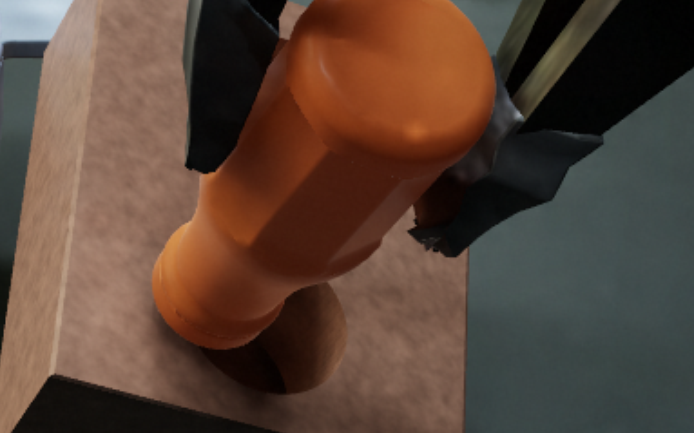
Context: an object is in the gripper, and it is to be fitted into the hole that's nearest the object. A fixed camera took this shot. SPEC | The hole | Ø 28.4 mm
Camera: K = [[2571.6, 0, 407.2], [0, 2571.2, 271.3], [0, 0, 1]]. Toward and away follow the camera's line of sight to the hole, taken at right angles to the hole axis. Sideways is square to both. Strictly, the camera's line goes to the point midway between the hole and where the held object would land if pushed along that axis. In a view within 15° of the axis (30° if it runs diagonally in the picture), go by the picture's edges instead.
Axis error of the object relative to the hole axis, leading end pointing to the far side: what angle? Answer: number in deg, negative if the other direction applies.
5
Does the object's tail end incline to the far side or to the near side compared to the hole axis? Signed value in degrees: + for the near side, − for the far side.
5
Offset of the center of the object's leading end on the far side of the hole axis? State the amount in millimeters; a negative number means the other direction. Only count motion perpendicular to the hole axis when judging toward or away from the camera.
-6
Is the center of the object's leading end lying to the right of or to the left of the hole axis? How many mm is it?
left, 9 mm
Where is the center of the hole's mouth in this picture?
(266, 316)
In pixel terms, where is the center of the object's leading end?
(210, 293)
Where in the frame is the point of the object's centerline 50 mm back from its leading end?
(332, 147)
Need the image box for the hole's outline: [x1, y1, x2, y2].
[183, 240, 347, 394]
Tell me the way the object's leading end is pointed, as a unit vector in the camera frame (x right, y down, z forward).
[-0.41, 0.42, 0.81]
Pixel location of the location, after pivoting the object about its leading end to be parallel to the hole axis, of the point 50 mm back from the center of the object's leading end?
(337, 121)
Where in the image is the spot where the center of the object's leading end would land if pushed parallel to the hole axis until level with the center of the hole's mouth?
(202, 303)
